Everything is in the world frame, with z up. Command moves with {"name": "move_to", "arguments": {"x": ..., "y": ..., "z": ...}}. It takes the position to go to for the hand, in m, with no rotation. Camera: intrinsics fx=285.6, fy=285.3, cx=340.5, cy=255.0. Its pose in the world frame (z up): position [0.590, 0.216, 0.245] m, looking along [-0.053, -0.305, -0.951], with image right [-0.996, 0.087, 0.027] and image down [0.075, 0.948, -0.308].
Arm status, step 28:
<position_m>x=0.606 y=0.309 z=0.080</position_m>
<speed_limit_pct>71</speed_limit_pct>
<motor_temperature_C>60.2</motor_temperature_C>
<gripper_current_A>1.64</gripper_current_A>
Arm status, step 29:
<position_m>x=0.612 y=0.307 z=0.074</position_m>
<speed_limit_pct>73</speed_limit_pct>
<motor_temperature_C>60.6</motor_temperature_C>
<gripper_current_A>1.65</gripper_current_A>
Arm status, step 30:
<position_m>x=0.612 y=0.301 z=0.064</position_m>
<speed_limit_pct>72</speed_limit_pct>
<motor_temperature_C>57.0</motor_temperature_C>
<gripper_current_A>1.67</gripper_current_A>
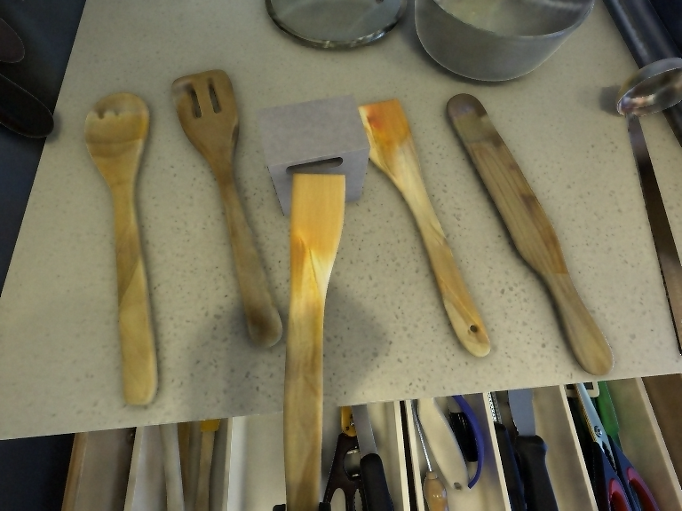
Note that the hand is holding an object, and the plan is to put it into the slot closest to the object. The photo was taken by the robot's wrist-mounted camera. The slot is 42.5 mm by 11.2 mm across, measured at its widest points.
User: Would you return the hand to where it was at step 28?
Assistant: {"name": "move_to", "arguments": {"x": 0.606, "y": 0.309, "z": 0.080}}

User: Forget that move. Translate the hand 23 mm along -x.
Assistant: {"name": "move_to", "arguments": {"x": 0.589, "y": 0.301, "z": 0.064}}

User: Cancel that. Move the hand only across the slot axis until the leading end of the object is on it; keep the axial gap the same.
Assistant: {"name": "move_to", "arguments": {"x": 0.614, "y": 0.301, "z": 0.066}}

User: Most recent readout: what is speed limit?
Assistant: 72%
